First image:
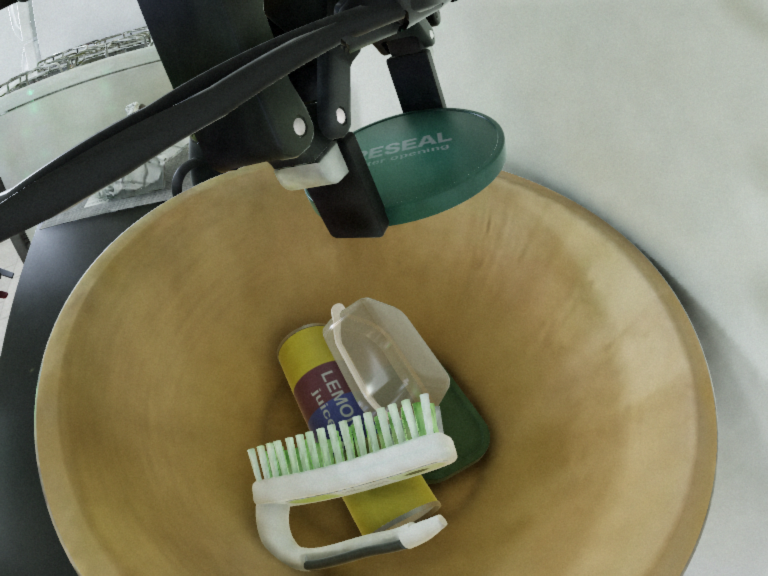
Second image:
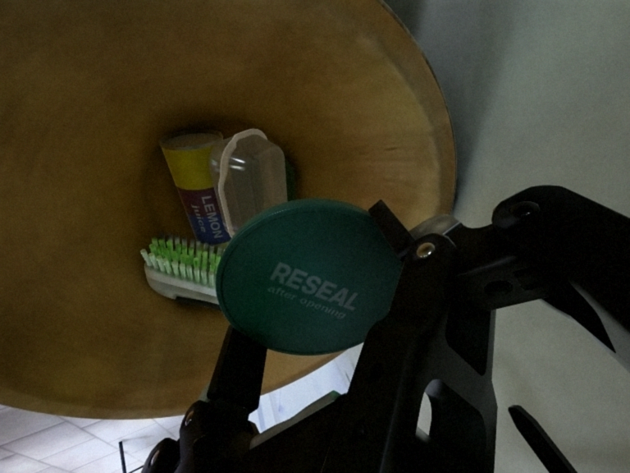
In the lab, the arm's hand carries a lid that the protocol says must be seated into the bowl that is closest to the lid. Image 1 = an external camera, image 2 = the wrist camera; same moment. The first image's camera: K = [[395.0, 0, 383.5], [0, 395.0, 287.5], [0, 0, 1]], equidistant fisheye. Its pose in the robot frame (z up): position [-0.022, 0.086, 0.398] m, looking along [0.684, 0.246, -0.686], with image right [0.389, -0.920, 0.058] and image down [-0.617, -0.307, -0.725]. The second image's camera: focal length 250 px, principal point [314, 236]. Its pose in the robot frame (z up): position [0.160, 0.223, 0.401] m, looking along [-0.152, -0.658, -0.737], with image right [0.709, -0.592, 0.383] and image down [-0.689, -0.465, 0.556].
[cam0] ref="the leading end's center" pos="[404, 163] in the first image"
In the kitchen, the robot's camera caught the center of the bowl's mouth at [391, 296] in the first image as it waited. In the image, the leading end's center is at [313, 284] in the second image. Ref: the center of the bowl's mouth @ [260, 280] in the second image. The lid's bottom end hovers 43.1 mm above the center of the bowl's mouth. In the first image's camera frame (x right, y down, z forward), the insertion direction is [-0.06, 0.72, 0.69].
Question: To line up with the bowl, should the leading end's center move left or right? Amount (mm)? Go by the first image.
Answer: left, 0.4 mm
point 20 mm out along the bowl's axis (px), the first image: [394, 259]
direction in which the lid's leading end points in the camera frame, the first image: [0.29, 0.67, 0.68]

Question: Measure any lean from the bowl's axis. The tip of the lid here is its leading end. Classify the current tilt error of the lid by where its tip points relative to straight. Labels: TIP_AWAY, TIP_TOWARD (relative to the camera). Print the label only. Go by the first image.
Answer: TIP_AWAY

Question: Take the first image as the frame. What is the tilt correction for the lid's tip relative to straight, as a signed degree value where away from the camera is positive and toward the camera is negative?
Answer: -3.5°
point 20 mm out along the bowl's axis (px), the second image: [268, 302]
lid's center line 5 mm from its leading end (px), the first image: [401, 153]
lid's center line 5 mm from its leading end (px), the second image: [314, 291]
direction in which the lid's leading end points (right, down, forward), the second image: [-0.06, -0.49, 0.87]
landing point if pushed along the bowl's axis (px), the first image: [397, 243]

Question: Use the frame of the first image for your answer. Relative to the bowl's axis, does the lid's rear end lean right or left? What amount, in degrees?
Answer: left, 20.1°

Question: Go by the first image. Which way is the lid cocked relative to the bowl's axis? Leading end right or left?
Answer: right
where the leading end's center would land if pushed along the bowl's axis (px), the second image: [286, 234]

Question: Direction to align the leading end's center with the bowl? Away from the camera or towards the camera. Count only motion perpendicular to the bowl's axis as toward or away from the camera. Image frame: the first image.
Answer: towards

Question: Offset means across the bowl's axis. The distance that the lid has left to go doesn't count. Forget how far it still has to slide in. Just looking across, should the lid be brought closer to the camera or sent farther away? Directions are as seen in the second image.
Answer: farther away

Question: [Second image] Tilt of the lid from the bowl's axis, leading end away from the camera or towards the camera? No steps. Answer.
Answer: away

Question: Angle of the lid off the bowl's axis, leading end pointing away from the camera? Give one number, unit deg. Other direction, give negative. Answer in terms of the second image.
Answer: 11.6
